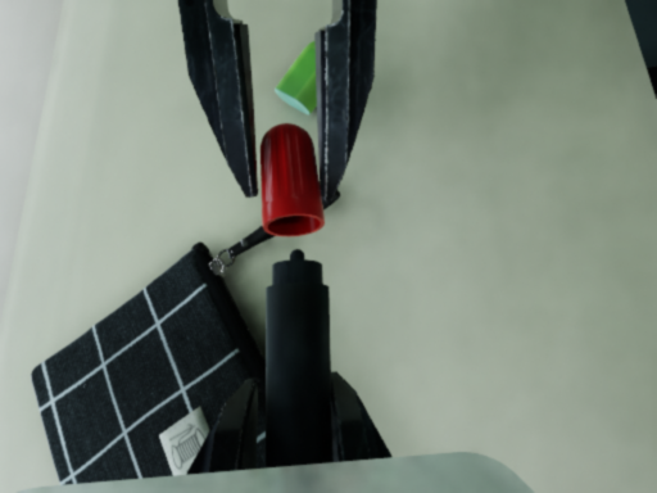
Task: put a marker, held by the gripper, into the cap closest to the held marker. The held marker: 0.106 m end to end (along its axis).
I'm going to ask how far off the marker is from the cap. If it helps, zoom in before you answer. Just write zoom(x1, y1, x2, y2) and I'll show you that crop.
zoom(130, 150, 420, 440)
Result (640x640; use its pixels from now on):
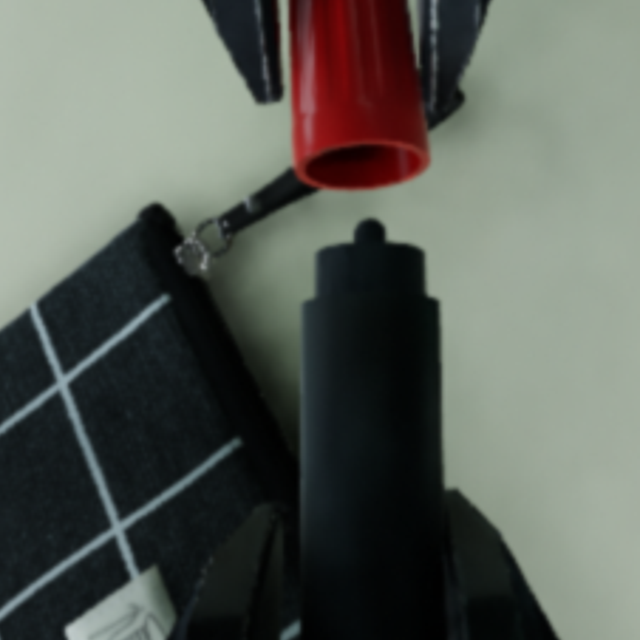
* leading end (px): (369, 218)
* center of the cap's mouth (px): (363, 167)
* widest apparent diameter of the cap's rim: 117 px
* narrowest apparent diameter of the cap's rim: 43 px
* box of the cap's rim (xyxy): [304, 144, 420, 187]
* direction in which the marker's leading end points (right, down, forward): [-0.03, -0.96, 0.27]
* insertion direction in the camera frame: [-0.11, -0.94, 0.32]
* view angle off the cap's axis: 69°
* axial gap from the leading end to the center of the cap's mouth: 8 mm
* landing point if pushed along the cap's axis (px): (365, 167)
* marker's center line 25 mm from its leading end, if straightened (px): (385, 397)

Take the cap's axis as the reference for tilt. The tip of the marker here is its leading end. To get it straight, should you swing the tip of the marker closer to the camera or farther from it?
farther

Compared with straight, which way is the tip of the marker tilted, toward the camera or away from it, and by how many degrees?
Toward the camera, 3°
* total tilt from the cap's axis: 5°
